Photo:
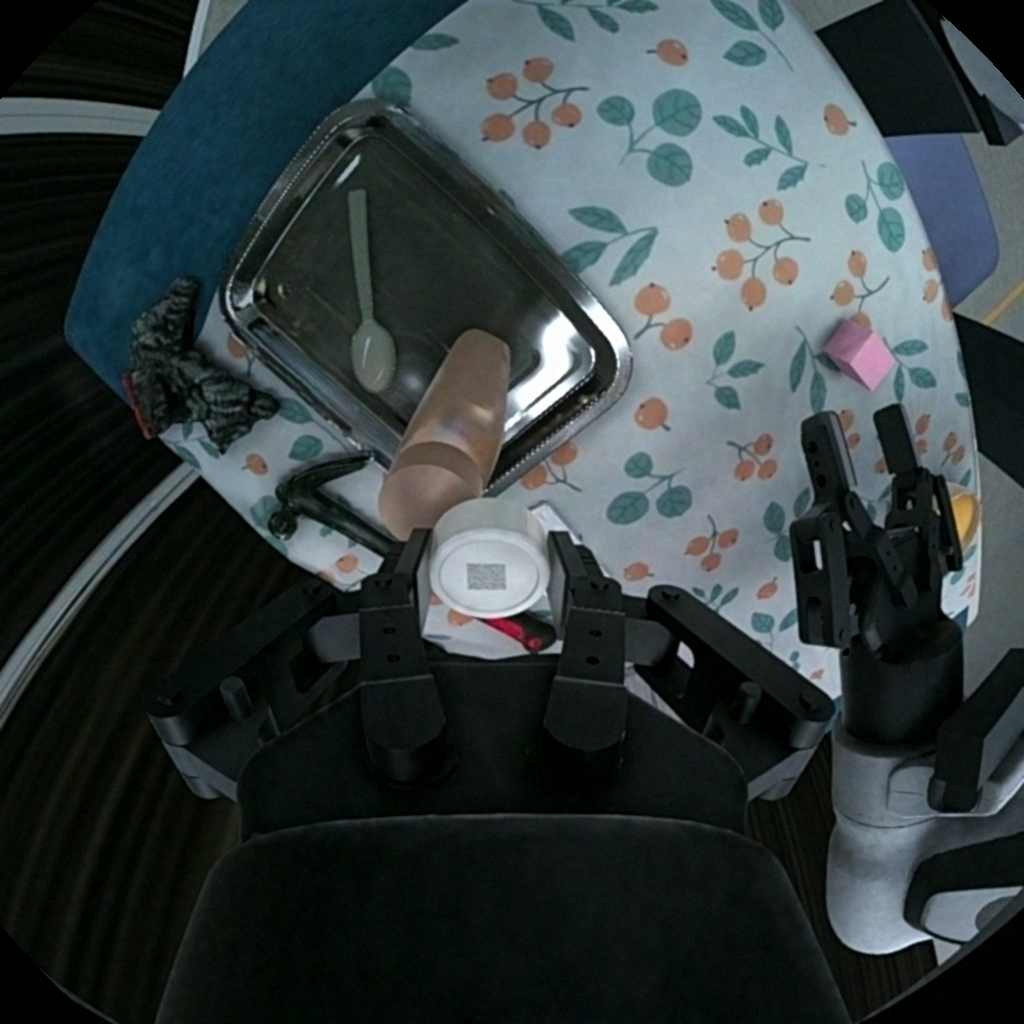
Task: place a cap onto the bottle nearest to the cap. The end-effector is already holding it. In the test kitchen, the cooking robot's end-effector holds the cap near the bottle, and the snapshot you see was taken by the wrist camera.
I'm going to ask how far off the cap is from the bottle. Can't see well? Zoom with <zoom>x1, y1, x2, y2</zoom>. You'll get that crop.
<zoom>300, 320, 650, 670</zoom>
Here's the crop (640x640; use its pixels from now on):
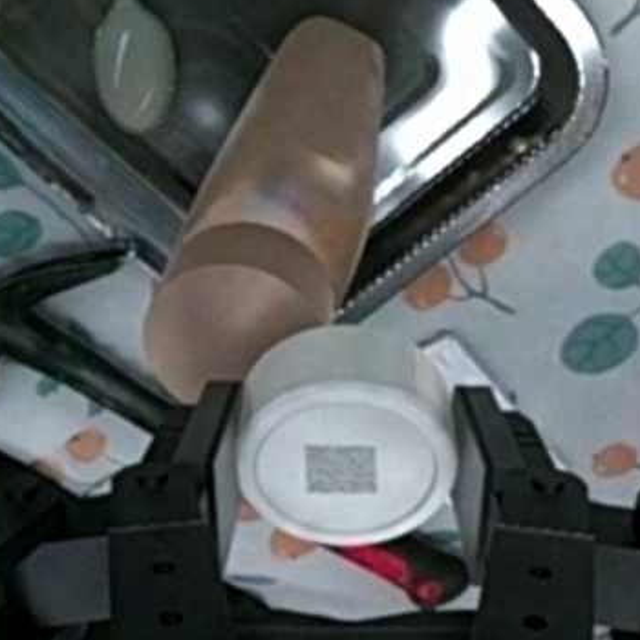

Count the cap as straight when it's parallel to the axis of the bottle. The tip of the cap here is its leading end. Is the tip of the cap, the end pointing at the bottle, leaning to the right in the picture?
No

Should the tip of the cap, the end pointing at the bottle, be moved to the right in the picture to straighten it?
Yes

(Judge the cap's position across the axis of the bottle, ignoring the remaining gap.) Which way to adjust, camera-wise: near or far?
Near.

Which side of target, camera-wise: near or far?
Far.

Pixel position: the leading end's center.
(345, 411)

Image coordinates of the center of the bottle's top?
(233, 348)

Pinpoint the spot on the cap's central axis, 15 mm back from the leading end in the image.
(345, 463)

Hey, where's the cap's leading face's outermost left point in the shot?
(241, 395)

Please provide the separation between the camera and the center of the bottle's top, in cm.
16.2 cm

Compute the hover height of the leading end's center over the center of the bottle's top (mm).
4 mm

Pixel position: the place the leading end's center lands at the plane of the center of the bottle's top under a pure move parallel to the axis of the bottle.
(346, 399)

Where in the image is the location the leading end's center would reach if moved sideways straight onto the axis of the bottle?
(230, 358)

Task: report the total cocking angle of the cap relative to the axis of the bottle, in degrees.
3.2°
